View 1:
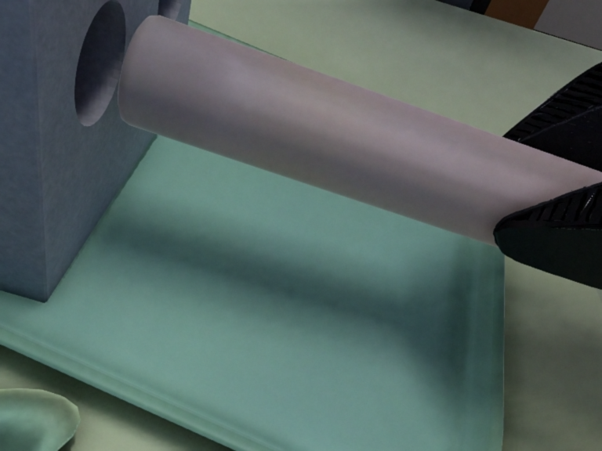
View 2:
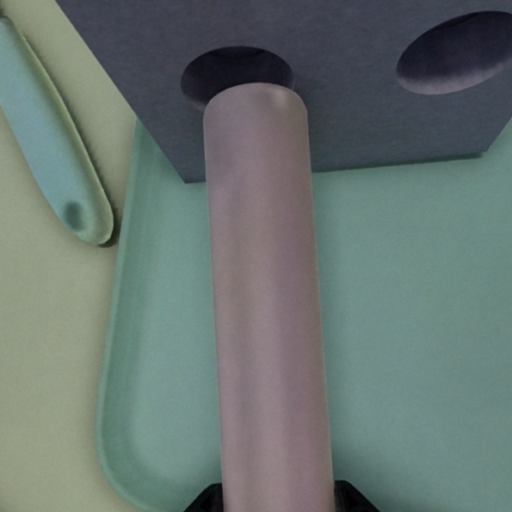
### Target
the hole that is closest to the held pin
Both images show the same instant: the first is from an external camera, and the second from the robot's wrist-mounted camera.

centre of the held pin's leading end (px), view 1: (135, 68)
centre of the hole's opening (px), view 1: (102, 65)
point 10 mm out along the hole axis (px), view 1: (138, 76)
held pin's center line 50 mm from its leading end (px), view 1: (307, 127)
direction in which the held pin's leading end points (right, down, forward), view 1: [-0.95, -0.31, -0.09]
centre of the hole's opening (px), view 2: (238, 87)
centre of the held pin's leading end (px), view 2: (254, 110)
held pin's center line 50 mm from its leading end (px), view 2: (265, 279)
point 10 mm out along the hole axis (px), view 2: (239, 119)
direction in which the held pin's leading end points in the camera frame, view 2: [-0.06, -1.00, 0.08]
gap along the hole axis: 7 mm
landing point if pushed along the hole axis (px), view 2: (253, 86)
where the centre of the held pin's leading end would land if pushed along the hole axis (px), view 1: (108, 59)
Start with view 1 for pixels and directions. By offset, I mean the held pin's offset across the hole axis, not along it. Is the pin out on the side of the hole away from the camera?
Yes
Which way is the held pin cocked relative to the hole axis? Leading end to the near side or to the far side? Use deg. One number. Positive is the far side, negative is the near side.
-1.1
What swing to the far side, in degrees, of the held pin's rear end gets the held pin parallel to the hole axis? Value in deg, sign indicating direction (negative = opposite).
-1.1
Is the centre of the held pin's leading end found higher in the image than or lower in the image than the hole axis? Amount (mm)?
higher, 2 mm
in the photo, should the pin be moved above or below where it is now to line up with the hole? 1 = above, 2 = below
2
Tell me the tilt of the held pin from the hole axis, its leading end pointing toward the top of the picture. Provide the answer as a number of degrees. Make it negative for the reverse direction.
1.0
